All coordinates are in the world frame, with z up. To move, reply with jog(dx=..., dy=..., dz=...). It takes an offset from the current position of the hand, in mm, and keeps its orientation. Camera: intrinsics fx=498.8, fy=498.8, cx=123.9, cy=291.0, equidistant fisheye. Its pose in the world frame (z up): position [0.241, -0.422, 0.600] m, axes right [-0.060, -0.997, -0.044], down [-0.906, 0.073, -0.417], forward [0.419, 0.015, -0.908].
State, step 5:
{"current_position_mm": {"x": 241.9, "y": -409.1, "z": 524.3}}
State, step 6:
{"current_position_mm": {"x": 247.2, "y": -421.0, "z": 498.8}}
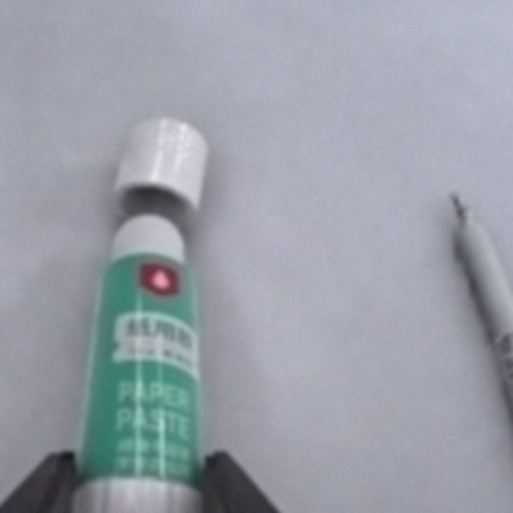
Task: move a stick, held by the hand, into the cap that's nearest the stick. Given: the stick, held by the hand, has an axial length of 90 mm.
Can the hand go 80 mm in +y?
jog(dx=0.0, dy=80.0, dz=0.0)

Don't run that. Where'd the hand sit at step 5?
{"x": 241.9, "y": -409.1, "z": 524.3}

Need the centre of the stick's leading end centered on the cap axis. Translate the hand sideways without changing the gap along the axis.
jog(dx=0.1, dy=0.4, dz=1.0)
